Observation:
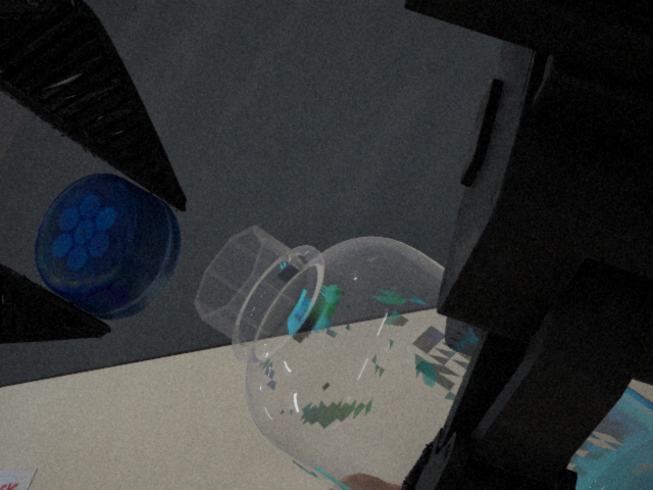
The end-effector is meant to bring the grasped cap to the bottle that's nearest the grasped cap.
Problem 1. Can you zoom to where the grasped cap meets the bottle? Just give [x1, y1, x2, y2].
[40, 160, 310, 430]
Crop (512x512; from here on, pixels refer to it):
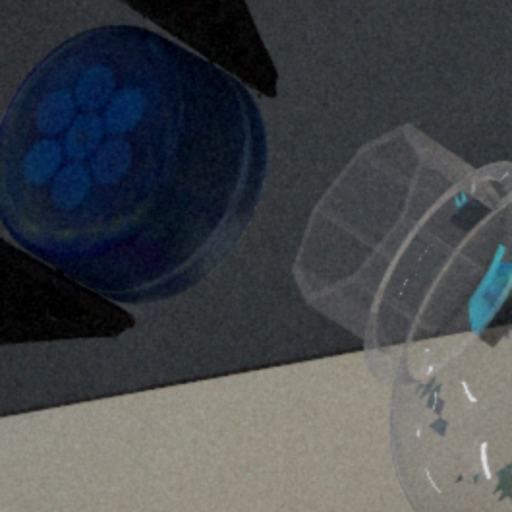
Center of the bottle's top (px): (358, 212)
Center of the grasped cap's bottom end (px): (166, 185)
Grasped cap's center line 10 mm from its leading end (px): (116, 156)
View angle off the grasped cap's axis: 44 degrees
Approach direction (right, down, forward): [0.74, 0.52, 0.43]
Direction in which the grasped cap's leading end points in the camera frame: [0.52, 0.35, 0.78]
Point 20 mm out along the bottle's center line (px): (232, 128)
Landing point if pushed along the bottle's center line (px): (290, 266)
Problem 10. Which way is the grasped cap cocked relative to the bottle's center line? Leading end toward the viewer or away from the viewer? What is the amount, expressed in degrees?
25 degrees away
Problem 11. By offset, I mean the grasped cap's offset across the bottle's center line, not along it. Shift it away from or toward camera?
Toward
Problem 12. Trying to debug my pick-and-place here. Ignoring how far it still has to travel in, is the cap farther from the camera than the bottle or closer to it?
Farther
